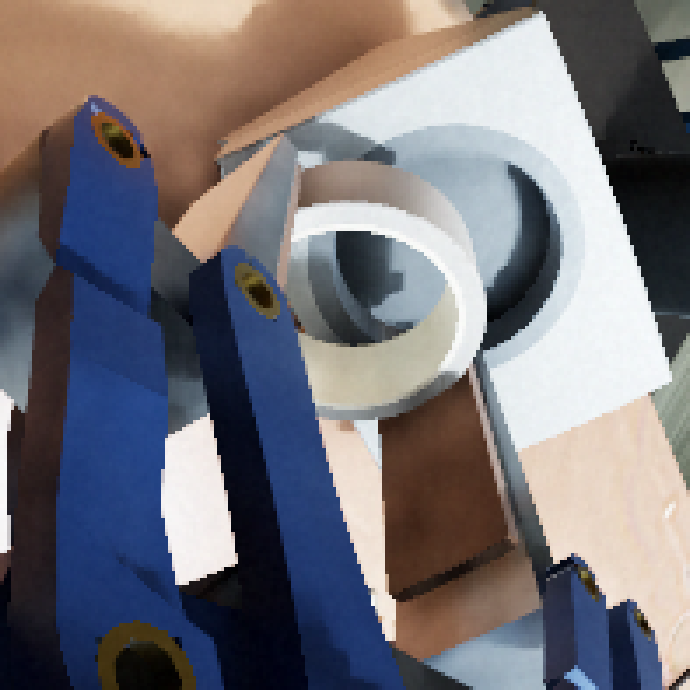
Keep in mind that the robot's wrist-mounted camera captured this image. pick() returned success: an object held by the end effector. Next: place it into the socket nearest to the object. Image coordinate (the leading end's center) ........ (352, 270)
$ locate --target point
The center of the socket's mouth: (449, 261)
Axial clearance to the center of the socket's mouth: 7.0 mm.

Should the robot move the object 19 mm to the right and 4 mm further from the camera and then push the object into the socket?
Not yet. Tilt the object's back end 6 degrees nearer to the camera, pivoting on its leading end. Then make that move, and slide it straight in.
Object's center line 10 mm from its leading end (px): (350, 298)
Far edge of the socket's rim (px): (456, 359)
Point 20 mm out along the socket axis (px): (460, 306)
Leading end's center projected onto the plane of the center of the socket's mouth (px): (353, 256)
